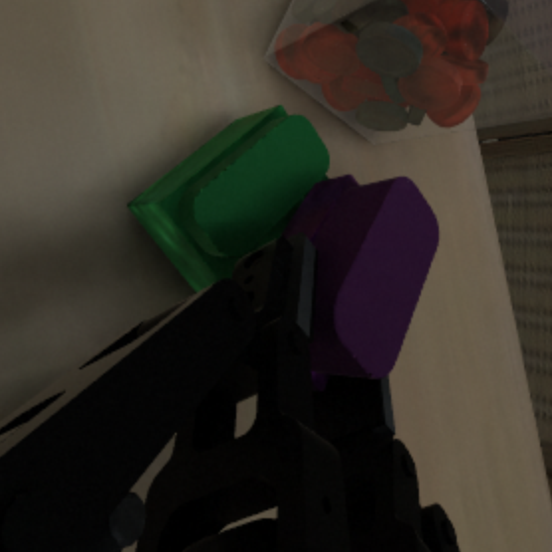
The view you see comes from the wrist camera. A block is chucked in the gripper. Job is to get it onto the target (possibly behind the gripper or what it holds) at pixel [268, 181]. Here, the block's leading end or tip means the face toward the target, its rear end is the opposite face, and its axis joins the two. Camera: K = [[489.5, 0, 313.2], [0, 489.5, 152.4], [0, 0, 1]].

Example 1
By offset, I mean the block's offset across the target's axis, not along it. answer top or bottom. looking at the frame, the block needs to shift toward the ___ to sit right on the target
top

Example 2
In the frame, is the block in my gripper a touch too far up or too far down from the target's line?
down

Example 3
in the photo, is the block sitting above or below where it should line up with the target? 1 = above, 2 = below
2

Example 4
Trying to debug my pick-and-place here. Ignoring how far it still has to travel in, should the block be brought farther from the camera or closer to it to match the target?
Closer

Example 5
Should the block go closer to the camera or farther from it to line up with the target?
Closer

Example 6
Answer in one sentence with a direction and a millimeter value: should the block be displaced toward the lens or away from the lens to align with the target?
It should be displaced 9.5 mm toward the lens.

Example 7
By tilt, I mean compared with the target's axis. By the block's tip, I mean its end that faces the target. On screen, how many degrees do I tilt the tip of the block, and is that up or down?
8°, up

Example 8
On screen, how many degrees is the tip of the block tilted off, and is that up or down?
8°, down

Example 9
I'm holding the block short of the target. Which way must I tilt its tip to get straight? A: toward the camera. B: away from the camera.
B

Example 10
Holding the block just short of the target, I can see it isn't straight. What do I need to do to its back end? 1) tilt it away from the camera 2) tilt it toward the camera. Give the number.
2

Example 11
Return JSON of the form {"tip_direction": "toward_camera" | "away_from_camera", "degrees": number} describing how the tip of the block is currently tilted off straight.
{"tip_direction": "toward_camera", "degrees": 9}

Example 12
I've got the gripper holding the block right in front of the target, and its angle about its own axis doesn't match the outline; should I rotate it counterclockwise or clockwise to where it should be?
Rotate it 5° clockwise.

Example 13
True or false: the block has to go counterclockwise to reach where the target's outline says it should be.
False.

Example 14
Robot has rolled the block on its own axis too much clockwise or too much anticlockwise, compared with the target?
anticlockwise
